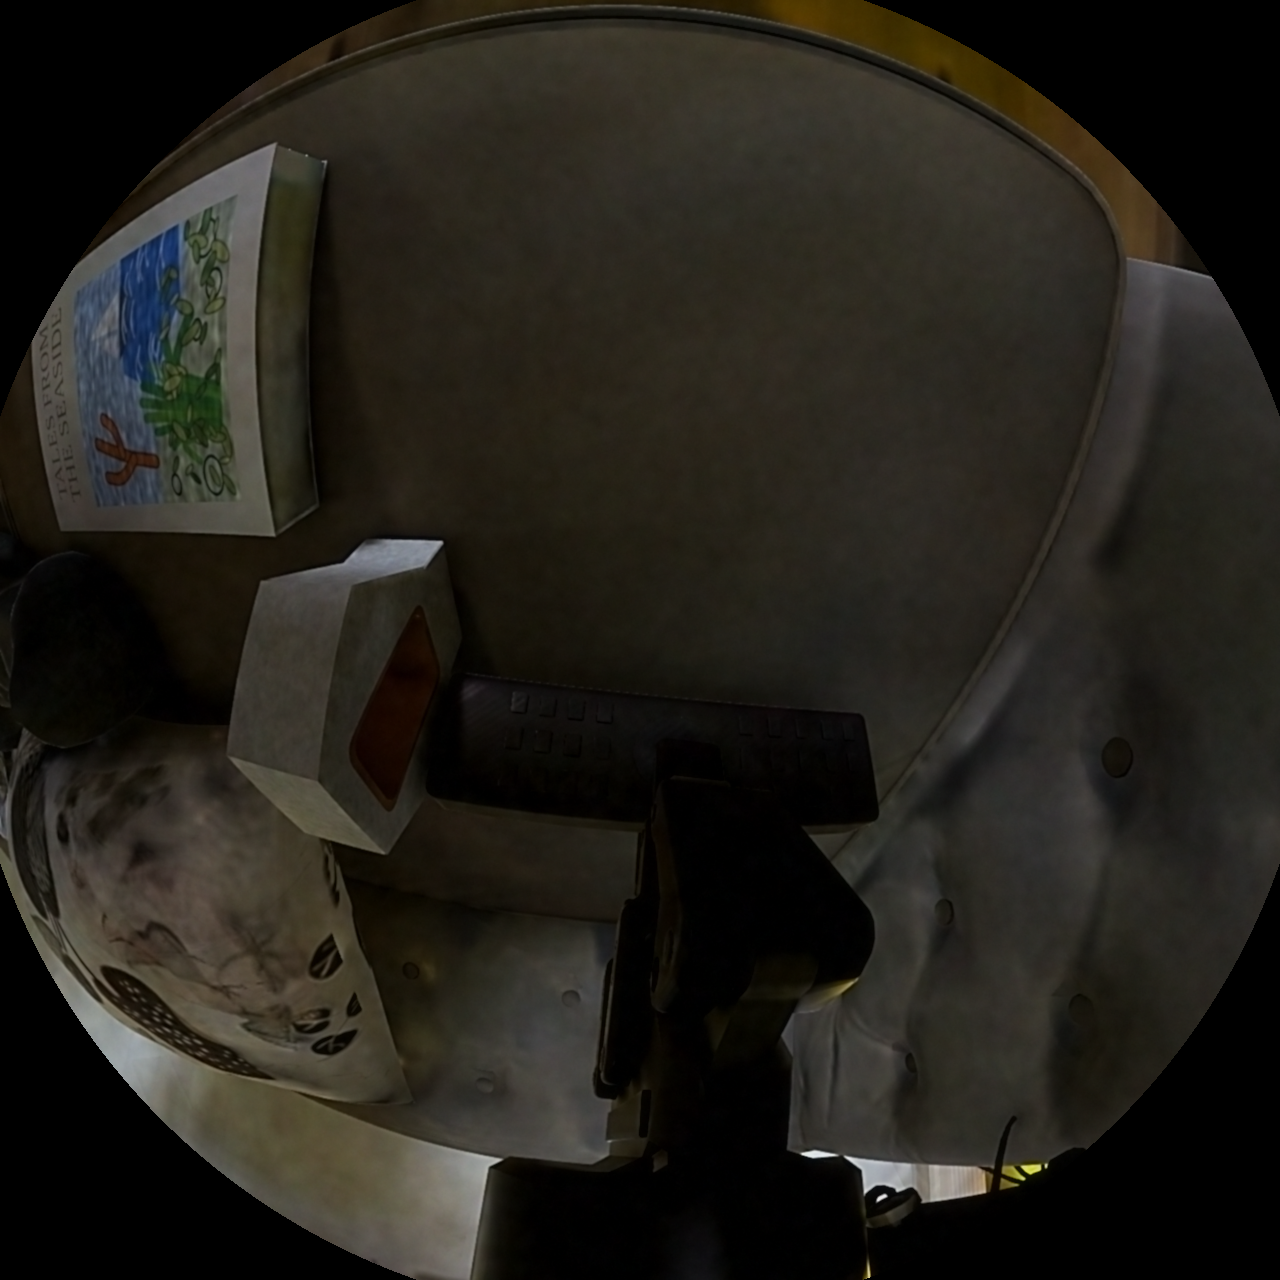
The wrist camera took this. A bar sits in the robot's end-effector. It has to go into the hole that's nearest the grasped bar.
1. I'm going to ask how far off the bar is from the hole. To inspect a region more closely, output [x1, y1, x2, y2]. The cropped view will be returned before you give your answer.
[230, 360, 880, 1010]
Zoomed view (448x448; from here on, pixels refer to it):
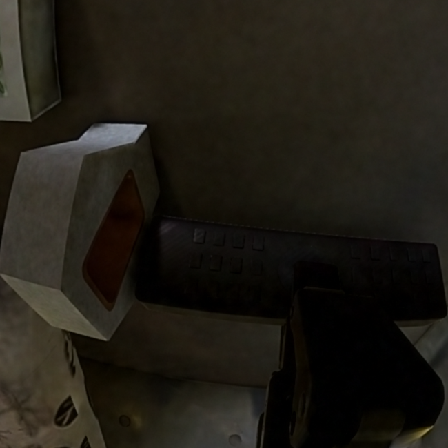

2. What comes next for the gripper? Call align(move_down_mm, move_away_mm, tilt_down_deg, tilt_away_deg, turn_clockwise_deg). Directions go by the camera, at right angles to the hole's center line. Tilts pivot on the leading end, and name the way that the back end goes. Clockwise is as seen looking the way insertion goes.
align(-9.1, -33.4, -1, -4, 12)

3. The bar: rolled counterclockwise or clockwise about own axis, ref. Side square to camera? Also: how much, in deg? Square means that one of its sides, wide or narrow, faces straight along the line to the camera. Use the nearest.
19 deg clockwise

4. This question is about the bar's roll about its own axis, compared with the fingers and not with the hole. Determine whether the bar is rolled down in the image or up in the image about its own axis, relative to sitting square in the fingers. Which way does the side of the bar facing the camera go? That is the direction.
down

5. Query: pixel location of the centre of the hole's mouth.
[118, 238]

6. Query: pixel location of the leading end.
[147, 262]

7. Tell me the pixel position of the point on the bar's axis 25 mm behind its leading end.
[193, 269]

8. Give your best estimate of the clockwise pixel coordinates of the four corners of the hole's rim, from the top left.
[129, 171], [143, 217], [111, 307], [83, 268]

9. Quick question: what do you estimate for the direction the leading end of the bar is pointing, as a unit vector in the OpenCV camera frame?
[-0.99, -0.12, -0.11]

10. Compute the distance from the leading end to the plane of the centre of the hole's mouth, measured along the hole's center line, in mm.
2.1

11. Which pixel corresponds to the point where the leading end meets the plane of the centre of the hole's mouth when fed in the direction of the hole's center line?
[143, 261]
